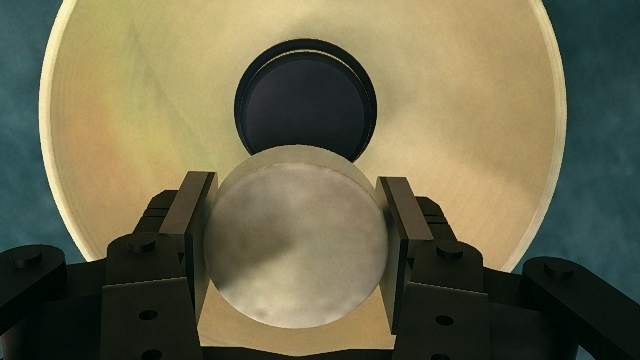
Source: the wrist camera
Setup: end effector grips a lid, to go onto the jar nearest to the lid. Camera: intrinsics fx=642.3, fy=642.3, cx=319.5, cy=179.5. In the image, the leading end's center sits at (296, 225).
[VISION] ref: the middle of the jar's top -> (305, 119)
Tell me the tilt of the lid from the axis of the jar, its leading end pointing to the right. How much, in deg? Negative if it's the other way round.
-1
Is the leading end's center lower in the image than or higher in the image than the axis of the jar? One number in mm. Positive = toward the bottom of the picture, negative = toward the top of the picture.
20.9
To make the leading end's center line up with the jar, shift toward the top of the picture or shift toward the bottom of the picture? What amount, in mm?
20.9 mm up
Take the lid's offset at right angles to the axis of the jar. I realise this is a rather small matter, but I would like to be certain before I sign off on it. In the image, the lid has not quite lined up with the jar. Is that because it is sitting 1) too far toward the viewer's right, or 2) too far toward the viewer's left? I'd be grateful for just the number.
2
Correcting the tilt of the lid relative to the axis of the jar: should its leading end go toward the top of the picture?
no
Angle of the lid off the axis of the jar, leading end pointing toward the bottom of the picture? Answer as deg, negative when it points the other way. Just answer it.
-7
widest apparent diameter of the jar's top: 131 px
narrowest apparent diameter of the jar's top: 127 px
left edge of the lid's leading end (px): (209, 226)
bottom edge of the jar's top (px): (306, 183)
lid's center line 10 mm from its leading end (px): (296, 245)
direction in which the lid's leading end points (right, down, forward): [-0.03, -0.37, 0.93]
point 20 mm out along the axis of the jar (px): (305, 134)
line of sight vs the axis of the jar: 10°
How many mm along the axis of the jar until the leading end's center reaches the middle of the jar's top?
Unclear from nearly end-on: roughly 12 to 30 mm. A side view would help.
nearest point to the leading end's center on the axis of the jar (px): (305, 137)
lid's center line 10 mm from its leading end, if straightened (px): (296, 240)
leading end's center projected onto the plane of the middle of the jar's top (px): (297, 197)
